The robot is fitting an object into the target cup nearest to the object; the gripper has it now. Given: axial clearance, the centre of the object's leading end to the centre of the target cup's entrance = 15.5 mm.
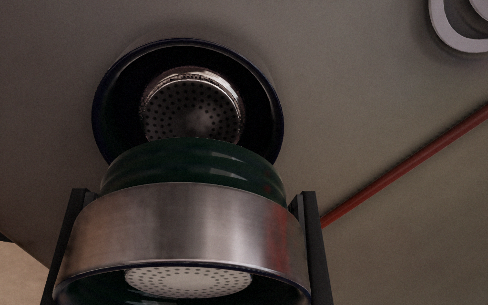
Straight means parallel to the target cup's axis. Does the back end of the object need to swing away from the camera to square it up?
No
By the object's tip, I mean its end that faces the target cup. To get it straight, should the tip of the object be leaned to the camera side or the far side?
Lean it 19° to the far side.
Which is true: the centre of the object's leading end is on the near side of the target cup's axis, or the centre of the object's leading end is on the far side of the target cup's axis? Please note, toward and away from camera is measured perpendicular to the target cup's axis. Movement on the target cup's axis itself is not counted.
far side
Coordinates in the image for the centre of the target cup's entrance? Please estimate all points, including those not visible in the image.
(190, 134)
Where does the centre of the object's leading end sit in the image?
(196, 192)
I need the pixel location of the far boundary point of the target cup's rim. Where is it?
(182, 202)
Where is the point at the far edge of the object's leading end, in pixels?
(189, 229)
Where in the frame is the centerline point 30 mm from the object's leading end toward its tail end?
(189, 281)
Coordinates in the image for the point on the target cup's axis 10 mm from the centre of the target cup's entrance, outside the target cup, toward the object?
(187, 149)
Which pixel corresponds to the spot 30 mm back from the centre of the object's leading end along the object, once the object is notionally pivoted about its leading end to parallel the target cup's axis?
(189, 263)
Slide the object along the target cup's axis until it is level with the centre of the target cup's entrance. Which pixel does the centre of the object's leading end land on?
(199, 166)
